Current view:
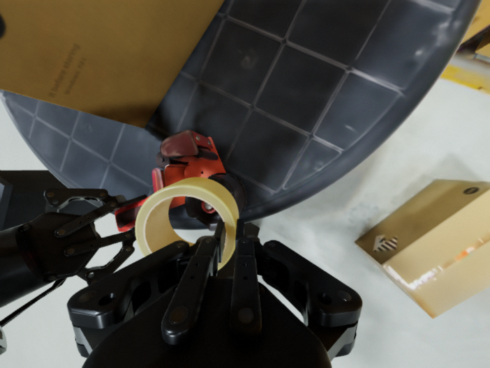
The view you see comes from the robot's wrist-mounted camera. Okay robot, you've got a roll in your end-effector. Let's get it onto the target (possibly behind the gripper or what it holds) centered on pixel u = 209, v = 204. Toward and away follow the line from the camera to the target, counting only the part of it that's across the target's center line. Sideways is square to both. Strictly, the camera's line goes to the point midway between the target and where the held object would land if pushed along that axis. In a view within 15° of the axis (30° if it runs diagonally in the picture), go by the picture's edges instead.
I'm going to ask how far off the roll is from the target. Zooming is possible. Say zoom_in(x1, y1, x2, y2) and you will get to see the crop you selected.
zoom_in(150, 150, 270, 270)
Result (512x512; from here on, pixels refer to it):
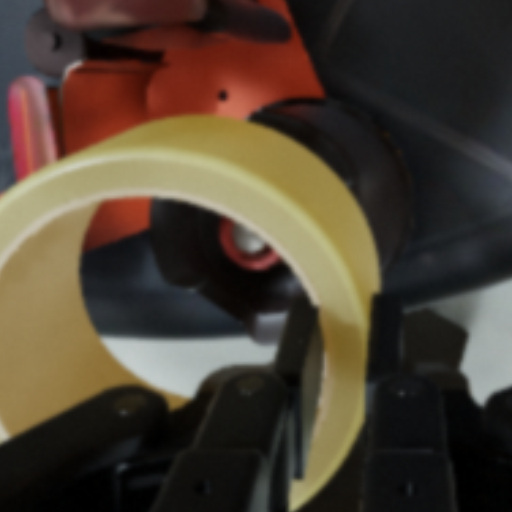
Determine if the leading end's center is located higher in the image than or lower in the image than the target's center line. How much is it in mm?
lower, 6.2 mm
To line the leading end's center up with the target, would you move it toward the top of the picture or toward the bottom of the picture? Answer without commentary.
up
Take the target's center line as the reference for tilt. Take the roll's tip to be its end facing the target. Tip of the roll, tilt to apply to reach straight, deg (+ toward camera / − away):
7°
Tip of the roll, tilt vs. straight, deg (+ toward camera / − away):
-7°
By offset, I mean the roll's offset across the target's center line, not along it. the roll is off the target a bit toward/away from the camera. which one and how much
away, 13.6 mm
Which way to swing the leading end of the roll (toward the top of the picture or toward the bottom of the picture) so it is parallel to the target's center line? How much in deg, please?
down, 11°
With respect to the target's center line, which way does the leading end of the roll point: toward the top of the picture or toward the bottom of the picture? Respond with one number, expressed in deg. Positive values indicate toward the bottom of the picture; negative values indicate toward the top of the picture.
-11
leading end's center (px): (211, 280)
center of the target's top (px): (253, 233)
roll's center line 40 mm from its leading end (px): (166, 344)
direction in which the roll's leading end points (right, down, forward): [-0.01, -0.19, 0.98]
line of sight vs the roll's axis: 26°
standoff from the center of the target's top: 10.3 mm
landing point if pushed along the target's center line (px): (226, 271)
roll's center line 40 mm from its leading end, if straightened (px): (133, 326)
